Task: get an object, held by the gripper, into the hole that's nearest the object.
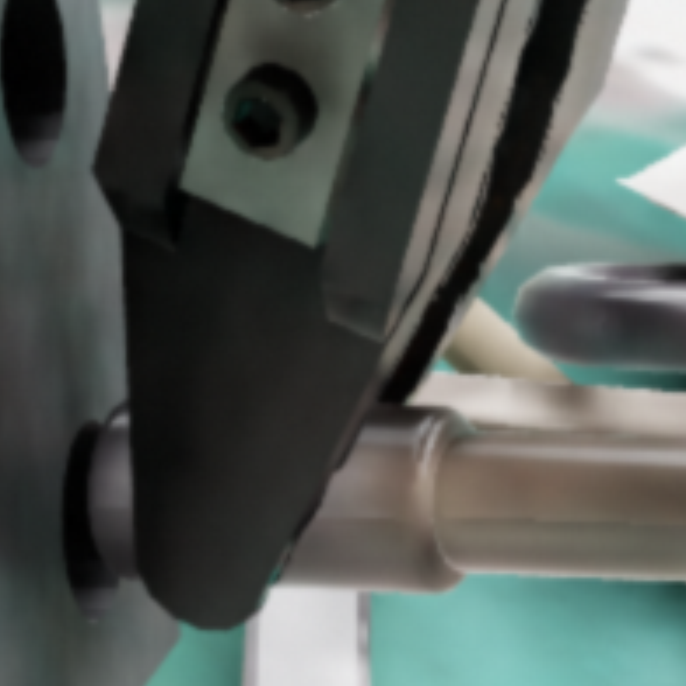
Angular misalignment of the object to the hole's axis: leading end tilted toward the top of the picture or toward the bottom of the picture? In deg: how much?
up, 3°
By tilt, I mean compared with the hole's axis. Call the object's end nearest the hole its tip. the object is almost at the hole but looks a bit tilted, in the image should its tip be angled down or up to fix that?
its tip should be angled down.
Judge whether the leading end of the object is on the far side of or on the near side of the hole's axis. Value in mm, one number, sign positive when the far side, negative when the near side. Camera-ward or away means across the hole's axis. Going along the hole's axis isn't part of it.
-1
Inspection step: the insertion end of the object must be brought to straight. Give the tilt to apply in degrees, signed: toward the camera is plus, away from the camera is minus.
7°
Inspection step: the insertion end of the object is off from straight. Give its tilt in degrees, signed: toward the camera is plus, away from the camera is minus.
-7°
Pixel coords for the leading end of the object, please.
(121, 487)
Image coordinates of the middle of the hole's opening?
(93, 520)
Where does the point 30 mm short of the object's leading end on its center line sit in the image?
(558, 504)
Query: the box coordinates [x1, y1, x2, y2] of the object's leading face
[81, 395, 160, 579]
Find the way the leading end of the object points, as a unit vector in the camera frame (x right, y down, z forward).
[-0.92, -0.04, 0.39]
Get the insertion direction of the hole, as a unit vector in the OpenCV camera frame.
[-0.96, 0.02, 0.28]
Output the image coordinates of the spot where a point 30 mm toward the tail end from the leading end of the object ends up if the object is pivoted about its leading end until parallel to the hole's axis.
(576, 480)
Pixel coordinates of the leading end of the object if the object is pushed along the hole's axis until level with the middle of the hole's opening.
(88, 488)
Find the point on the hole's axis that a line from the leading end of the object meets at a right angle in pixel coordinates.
(126, 520)
